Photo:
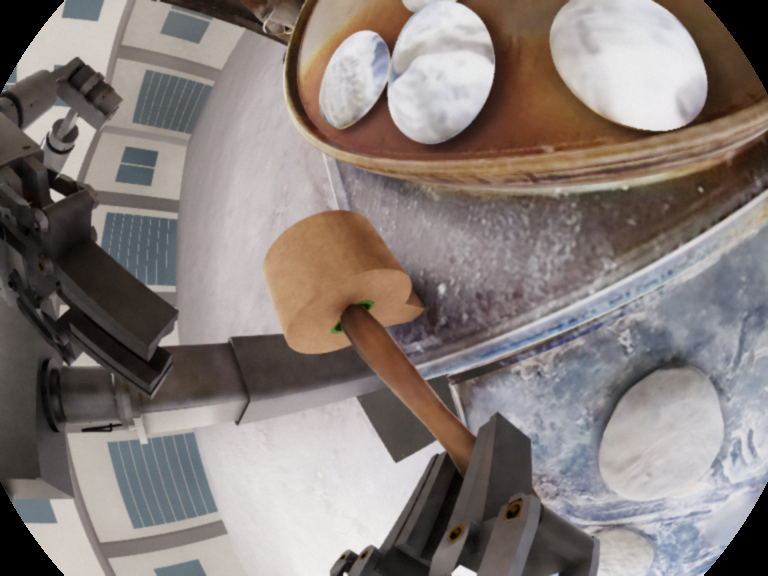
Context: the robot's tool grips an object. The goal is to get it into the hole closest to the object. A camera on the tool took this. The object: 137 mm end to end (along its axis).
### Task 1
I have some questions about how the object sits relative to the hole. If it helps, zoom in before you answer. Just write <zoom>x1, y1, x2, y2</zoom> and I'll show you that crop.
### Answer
<zoom>220, 260, 440, 480</zoom>
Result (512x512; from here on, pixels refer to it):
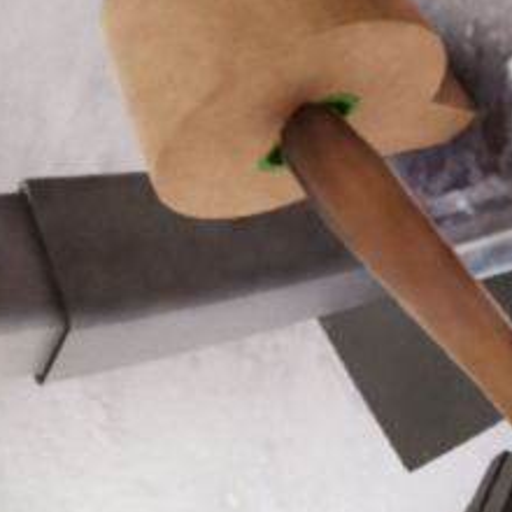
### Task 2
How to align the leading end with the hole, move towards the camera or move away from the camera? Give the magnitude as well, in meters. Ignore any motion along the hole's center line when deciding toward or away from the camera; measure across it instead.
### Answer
away, 0.015 m
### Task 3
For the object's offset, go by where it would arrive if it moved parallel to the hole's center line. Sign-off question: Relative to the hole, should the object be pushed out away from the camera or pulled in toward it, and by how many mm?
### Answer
Out away from the camera, 15 mm
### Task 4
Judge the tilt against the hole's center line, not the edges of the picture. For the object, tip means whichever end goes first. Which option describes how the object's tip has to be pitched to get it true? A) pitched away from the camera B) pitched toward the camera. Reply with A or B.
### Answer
A
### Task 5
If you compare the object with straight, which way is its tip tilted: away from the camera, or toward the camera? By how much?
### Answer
Toward the camera, 3 degrees
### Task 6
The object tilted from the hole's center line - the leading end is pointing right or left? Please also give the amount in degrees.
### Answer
left, 10°
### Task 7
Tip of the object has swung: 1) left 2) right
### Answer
1
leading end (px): (292, 115)
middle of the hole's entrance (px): (307, 134)
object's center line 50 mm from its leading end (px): (439, 291)
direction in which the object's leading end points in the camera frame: [-0.63, -0.68, 0.38]
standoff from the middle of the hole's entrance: 0.001 m
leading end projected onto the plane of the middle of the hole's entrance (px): (290, 111)
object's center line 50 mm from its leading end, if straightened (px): (401, 315)
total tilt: 11°
